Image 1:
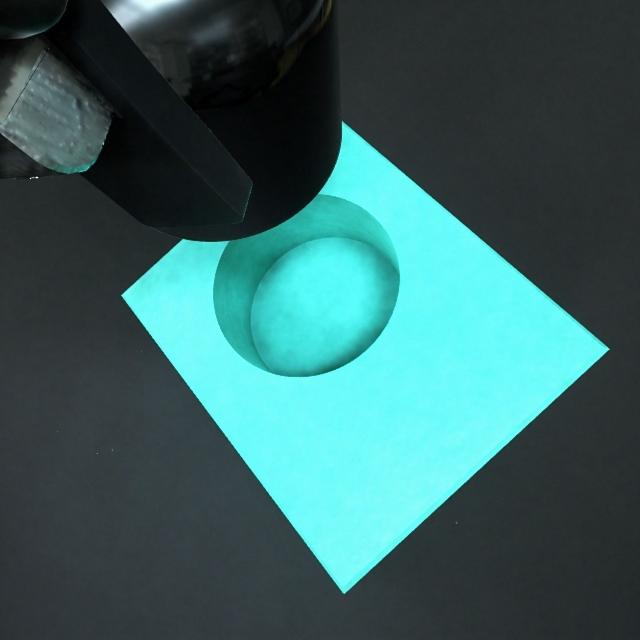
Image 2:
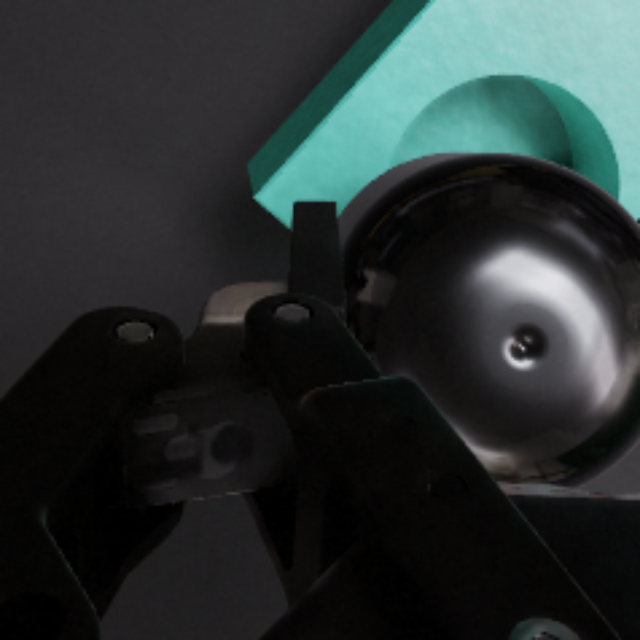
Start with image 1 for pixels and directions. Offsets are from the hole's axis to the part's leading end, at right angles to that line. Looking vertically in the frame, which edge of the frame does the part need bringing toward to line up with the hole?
The bottom edge
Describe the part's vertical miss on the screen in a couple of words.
Too far up
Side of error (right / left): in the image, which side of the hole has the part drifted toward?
Left
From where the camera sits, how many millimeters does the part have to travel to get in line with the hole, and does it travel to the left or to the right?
7.8 mm, to the right
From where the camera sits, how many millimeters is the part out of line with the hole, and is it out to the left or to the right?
7.8 mm, to the left
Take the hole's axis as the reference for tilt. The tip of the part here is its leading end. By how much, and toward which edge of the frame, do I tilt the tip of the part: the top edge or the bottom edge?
3° toward the top edge
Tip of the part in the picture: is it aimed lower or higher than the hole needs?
lower
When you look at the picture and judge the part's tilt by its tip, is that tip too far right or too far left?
The tip is too far left.
